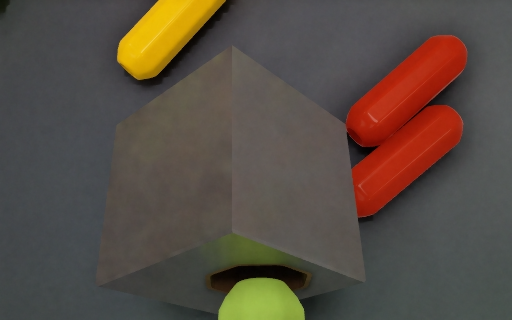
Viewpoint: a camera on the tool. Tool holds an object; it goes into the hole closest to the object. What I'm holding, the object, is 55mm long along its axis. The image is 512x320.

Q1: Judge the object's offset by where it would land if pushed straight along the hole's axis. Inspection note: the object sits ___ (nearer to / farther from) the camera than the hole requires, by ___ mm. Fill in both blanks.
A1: Nearer to, 1.9 mm
